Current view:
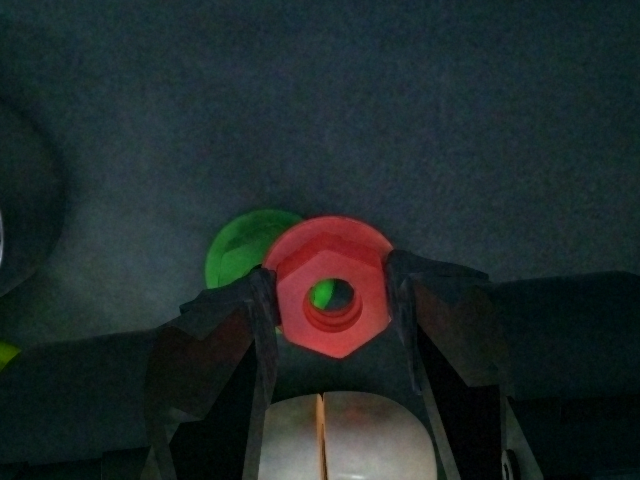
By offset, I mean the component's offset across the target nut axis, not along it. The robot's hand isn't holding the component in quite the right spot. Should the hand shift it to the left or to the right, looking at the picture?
It should shift it to the left.

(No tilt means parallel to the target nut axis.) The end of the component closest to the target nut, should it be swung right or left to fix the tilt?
It should be swung right.

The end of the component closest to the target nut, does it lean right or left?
It leans left.

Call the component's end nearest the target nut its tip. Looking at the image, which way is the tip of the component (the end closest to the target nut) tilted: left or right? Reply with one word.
left

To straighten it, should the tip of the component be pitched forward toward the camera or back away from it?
The tip should be pitched back away from the camera.

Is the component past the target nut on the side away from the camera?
No

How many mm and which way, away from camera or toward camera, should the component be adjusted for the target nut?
3.6 mm away from the camera.
